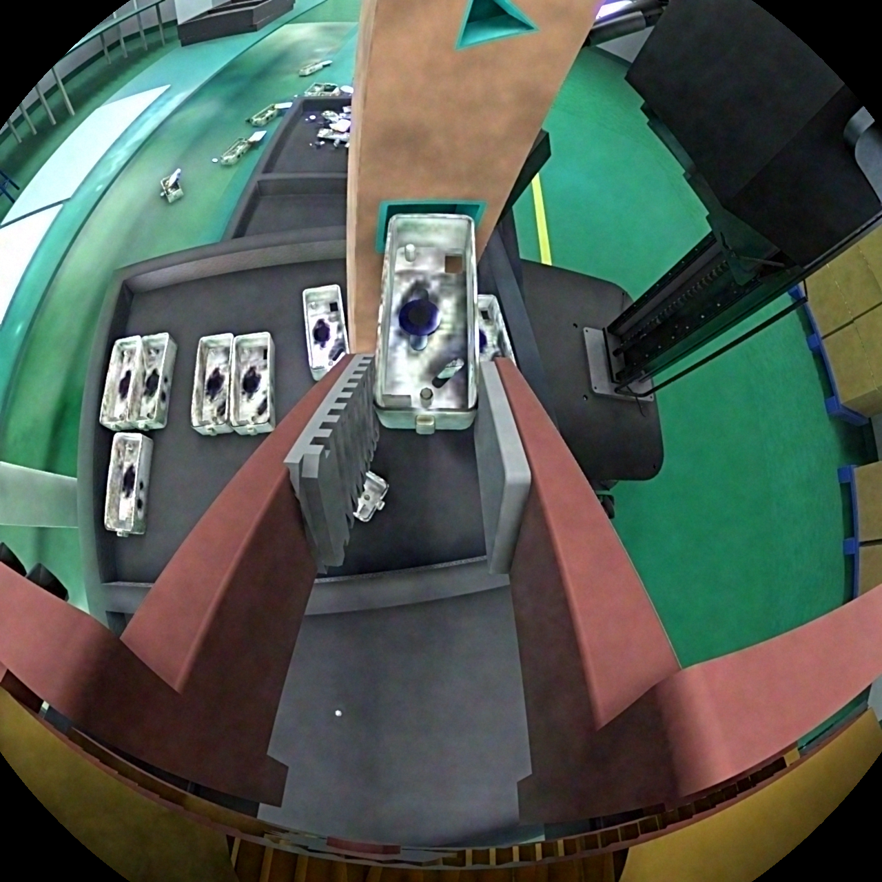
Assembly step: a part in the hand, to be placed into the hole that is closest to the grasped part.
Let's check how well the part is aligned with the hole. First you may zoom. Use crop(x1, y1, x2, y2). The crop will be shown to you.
crop(350, 130, 730, 510)
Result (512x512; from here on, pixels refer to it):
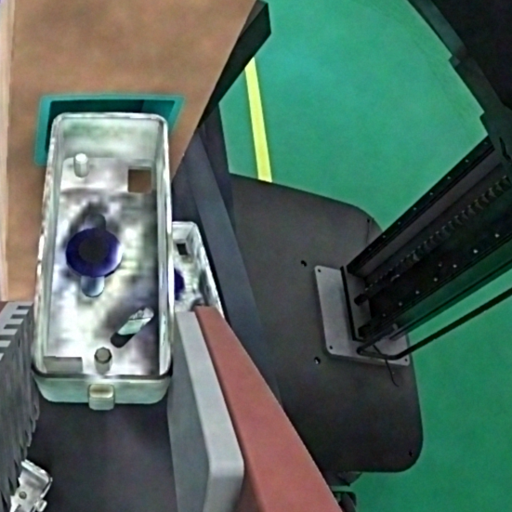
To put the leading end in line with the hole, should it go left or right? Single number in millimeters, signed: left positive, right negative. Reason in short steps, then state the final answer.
Leading end at (110, 132), hole at (107, 129)
Gap along the axis ≈ 1.4 mm
Pushed straight in, it lands at (109, 127)
Its miss has a component of 2.4 px right
Scale that way ≈ 4.68 px/mm
Offset = 2.4 / 4.68 = 0.5 mm
=> 0.5
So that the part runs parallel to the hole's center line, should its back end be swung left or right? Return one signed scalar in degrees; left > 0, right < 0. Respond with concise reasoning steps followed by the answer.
Leading end at (110, 132)
50 mm back along its center line: (103, 350)
If it were straight, that would be at (174, 342)
The difference has a component of 70.6 px left
At about 5.92 px/mm, that's 70.6 / 5.92 = 11.9 mm
Its back end leans asin(11.9 / 50) = 14° that way, so its leading end points right
=> -14
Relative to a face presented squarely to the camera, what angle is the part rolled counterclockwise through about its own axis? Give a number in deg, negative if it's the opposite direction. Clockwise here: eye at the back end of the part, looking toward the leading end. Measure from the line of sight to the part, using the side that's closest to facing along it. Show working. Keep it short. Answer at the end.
Across its leading end, its midline runs from (63, 131) to (157, 133)
Square to the camera, that would run from (63, 131) to (157, 134)
So it's rolled about 1° counterclockwise
=> 1
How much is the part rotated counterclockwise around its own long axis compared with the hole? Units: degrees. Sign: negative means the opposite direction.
10
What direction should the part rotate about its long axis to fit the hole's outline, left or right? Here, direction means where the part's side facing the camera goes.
right
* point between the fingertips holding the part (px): (103, 359)
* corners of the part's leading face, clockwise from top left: (61, 108), (160, 110), (154, 155), (65, 153)
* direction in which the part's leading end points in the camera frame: [0.01, -0.98, 0.21]
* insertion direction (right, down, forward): [-0.23, -0.95, 0.20]
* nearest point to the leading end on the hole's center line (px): (108, 134)
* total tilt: 14°
